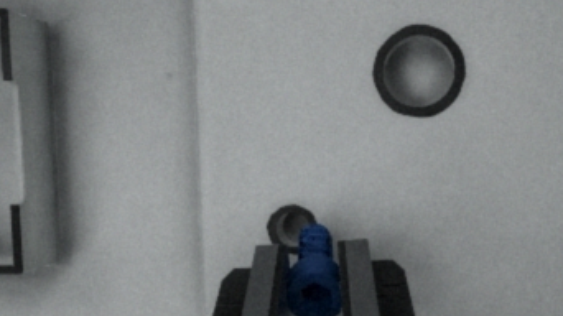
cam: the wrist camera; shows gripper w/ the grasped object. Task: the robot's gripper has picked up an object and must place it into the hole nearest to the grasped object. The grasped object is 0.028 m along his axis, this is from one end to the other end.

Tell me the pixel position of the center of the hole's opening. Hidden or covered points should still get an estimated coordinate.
(292, 229)

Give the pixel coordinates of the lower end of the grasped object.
(315, 238)

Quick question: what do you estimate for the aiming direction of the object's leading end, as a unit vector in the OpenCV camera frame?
[0.03, -0.43, 0.90]

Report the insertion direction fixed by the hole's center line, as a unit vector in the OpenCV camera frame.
[0.17, -0.08, 0.98]

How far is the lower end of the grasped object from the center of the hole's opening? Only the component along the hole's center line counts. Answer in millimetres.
Hard to tell from nearly end-on: probably 0 to 14 mm. A side view would settle it.

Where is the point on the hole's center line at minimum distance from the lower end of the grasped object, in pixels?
(290, 231)

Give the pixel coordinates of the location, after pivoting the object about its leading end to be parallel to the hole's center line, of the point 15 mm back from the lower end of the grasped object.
(305, 245)

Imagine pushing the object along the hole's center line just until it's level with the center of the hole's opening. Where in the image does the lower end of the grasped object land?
(317, 237)

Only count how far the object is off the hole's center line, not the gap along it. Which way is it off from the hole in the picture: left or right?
Right

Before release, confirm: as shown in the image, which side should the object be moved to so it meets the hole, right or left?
Left

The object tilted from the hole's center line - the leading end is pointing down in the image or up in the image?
Up

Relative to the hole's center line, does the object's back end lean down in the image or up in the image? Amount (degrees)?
20.3 degrees down

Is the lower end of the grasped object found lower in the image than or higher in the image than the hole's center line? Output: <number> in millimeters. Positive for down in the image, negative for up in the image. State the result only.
1.8

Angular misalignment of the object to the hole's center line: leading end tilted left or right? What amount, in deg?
7.5 degrees left

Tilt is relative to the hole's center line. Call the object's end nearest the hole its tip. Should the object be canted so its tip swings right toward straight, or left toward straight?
Right

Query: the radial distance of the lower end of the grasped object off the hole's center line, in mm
6.4
